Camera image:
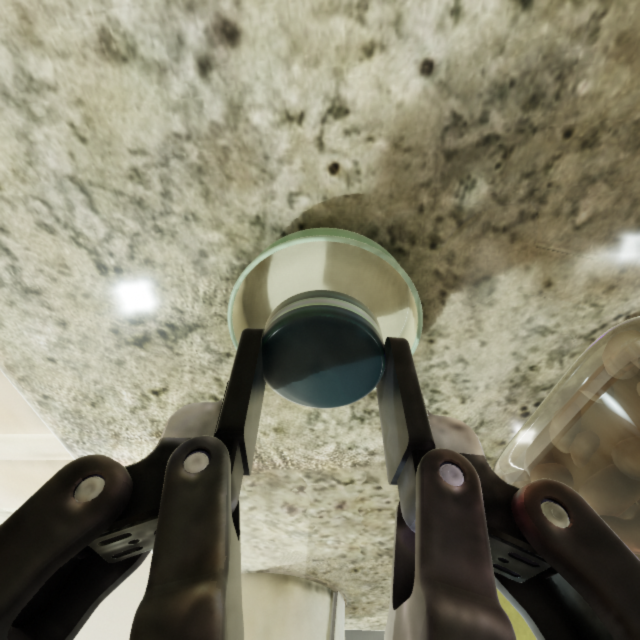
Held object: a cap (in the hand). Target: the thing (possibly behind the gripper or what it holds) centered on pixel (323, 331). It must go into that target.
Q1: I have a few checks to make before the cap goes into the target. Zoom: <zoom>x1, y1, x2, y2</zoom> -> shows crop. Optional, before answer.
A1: <zoom>200, 120, 560, 480</zoom>
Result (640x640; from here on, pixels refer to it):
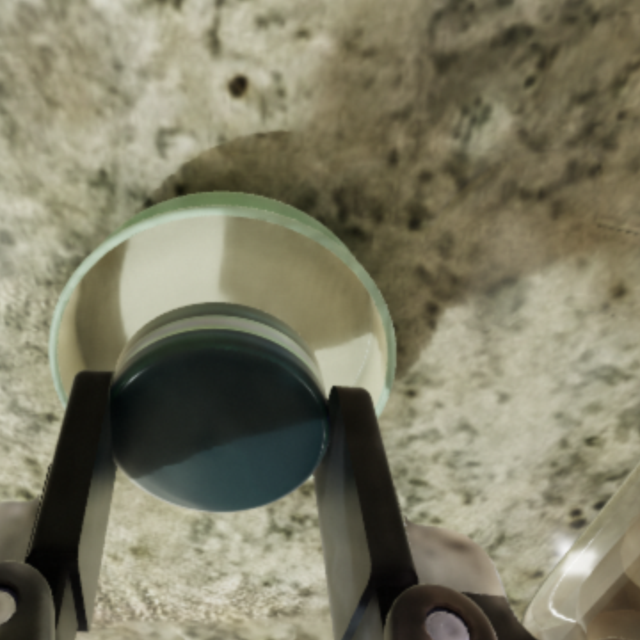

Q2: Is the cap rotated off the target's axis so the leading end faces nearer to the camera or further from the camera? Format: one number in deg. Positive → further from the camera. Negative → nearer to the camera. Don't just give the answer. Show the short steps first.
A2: Leading end at (217, 392)
10 mm back along its center line: (216, 426)
If it were straight, that would be at (215, 425)
The difference has a component of 1.0 px further from the camera
At about 4.34 px/mm, that's 1.0 / 4.34 = 0.2 mm
Its back end leans asin(0.2 / 10) = 1° that way, so its leading end points nearer to the camera
Final answer: -1

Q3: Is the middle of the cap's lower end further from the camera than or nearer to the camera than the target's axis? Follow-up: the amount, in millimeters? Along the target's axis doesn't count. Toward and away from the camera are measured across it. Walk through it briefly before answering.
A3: Leading end at (217, 392), target at (220, 376)
Gap along the axis ≈ 10.5 mm
Pushed straight in, it lands at (219, 362)
Its miss has a component of 13.8 px nearer to the camera
Scale that way ≈ 3.94 px/mm
Offset = 13.8 / 3.94 = 3.5 mm
Final answer: Nearer, 3.5 mm
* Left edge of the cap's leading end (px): (114, 386)
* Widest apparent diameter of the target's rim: 331 px
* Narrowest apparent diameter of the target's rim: 275 px
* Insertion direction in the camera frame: [0.04, -0.54, 0.84]
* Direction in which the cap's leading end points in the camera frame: [0.04, -0.56, 0.83]
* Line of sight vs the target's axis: 35°
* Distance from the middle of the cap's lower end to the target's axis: 3.5 mm
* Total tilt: 1°
